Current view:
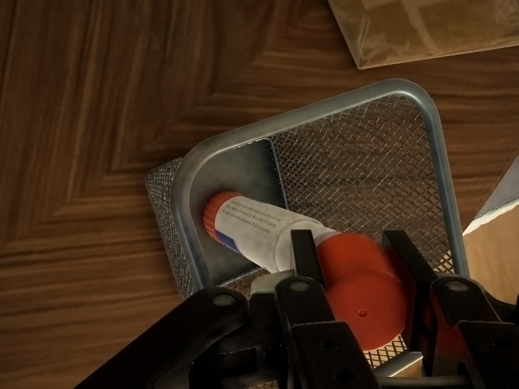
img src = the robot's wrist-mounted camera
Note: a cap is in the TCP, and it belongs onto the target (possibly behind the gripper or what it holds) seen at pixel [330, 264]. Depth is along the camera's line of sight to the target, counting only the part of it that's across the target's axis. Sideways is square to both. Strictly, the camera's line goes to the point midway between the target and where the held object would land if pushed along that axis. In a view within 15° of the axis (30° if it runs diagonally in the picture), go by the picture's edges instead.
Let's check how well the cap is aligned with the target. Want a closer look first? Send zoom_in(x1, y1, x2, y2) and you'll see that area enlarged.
zoom_in(270, 169, 490, 389)
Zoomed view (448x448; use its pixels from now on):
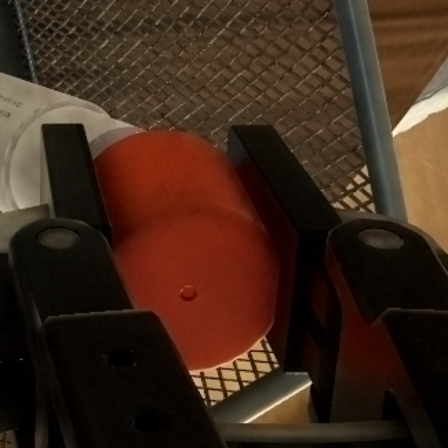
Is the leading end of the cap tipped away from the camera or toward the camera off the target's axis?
Away
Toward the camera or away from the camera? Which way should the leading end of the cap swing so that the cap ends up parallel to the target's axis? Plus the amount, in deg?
Toward, 17.8 degrees
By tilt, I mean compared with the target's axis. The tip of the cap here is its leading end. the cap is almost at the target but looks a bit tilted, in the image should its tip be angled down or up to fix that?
its tip should be angled down.
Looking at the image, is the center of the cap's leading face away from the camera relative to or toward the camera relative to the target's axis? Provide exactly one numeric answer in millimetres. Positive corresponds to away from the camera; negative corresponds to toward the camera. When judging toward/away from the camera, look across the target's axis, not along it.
-0.4
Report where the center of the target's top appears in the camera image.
(122, 193)
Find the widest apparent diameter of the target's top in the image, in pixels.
136 px
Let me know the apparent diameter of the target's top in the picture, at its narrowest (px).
112 px
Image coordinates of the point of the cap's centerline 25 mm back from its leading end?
(187, 290)
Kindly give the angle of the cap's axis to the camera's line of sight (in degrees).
28.5 degrees
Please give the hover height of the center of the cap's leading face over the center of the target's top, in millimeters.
10.6 mm
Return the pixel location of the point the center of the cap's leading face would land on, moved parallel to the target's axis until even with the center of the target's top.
(121, 190)
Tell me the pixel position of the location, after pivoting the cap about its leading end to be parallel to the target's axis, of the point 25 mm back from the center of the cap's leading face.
(262, 253)
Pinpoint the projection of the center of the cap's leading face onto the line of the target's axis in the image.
(158, 210)
